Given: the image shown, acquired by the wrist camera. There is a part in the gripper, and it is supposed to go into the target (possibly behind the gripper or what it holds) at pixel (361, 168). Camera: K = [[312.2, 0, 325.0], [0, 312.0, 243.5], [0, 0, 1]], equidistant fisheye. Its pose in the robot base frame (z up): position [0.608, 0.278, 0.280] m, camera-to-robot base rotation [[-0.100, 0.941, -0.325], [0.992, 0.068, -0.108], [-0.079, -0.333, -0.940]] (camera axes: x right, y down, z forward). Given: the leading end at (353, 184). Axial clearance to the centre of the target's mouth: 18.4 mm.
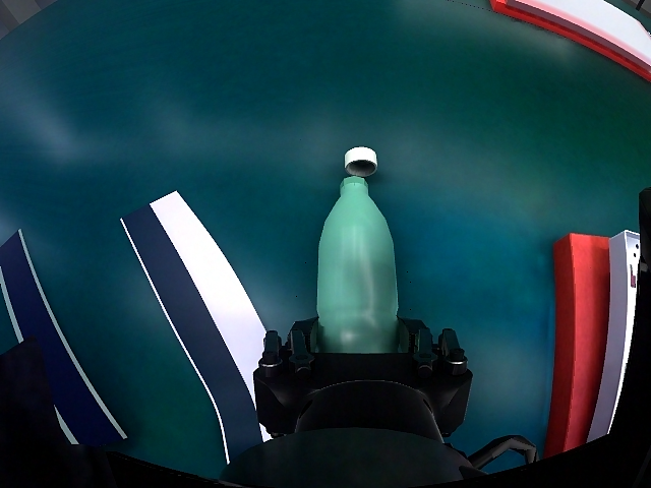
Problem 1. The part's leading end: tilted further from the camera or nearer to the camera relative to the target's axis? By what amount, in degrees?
8.7° further
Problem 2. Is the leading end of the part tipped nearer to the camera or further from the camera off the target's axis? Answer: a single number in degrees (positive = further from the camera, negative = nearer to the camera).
8.7
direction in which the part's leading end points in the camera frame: [0.02, -0.88, 0.47]
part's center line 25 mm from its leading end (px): (354, 206)
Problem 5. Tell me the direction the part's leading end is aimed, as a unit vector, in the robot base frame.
[-0.98, -0.09, -0.15]
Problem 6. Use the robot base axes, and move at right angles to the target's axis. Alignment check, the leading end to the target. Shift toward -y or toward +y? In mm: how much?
7.6 mm +y
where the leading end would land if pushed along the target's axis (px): (353, 167)
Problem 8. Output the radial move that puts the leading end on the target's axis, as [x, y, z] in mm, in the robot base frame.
[-0.7, 7.6, -1.3]
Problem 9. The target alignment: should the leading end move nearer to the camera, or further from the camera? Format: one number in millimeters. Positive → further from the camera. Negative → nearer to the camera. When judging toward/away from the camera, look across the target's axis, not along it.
1.6
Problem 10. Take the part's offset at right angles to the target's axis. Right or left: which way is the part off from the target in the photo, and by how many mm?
Left, 7.6 mm
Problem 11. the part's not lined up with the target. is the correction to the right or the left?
to the right
